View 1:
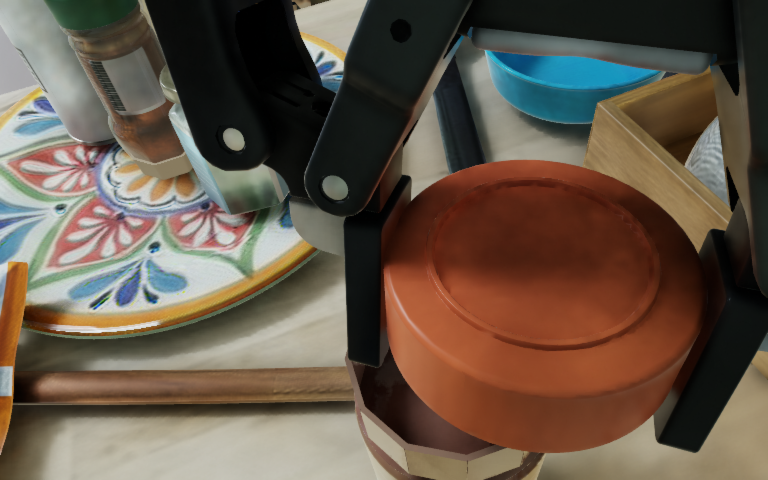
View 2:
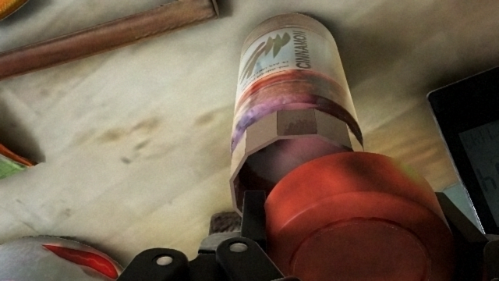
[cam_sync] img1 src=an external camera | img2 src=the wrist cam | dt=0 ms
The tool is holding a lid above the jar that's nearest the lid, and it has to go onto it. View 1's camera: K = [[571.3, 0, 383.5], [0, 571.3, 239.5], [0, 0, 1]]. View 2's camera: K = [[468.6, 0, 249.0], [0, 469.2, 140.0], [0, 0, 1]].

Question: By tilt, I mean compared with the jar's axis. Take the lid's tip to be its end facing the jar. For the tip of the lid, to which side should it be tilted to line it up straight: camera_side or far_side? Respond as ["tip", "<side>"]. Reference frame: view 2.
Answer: ["tip", "camera_side"]
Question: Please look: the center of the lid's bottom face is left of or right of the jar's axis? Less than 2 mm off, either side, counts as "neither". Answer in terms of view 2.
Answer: right
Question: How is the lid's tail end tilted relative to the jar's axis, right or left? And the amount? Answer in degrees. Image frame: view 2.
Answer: 1° right
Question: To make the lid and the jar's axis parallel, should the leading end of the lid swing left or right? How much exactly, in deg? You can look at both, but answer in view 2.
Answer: 1° right
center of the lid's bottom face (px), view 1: (526, 317)
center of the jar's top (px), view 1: (453, 350)
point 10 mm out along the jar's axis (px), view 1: (453, 328)
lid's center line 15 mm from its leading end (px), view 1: (535, 270)
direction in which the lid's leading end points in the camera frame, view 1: [0.07, 0.68, 0.73]
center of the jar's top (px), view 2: (299, 192)
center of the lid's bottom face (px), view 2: (348, 225)
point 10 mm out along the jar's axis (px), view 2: (300, 210)
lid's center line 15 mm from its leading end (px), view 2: (355, 258)
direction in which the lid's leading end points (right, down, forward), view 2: [0.03, -0.50, 0.86]
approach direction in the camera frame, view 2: [0.04, -0.56, 0.83]
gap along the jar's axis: 18 mm
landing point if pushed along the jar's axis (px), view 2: (341, 189)
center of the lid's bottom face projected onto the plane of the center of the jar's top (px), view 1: (518, 358)
